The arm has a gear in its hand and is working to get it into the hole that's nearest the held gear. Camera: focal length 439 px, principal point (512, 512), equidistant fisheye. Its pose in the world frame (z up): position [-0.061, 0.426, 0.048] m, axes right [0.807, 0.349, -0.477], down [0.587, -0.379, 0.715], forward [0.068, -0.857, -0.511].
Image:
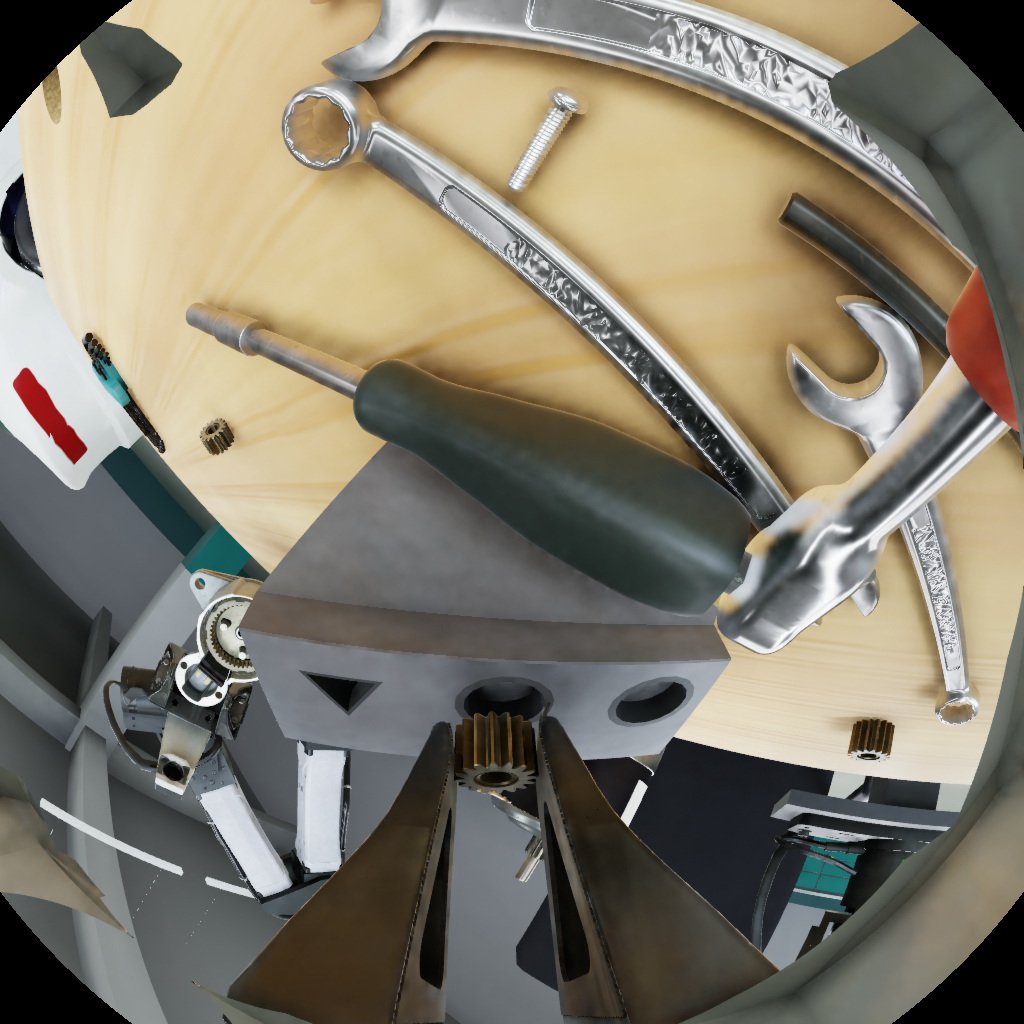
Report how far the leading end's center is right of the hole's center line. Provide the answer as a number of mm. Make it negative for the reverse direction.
-2.7
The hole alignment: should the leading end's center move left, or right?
Right
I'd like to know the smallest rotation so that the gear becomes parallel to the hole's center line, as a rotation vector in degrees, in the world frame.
[-1, 0, 0]
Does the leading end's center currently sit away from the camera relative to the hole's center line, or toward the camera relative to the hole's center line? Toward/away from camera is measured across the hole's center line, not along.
Toward
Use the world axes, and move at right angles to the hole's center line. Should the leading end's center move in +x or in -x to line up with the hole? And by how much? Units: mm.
3.2 mm +x
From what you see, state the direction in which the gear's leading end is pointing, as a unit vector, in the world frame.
[-0.30, -0.53, -0.79]
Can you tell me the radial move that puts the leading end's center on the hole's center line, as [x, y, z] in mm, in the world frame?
[3.2, -0.7, -0.8]
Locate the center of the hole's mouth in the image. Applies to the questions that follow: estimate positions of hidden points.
(504, 705)
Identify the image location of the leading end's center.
(494, 730)
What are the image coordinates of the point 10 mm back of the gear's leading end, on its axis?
(495, 768)
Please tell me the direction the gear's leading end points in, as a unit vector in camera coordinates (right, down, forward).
[-0.05, -0.54, 0.84]
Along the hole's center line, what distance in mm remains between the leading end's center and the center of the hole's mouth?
8.4 mm
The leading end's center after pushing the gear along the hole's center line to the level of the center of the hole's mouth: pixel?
(493, 701)
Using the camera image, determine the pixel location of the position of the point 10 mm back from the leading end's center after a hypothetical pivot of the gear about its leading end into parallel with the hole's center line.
(496, 767)
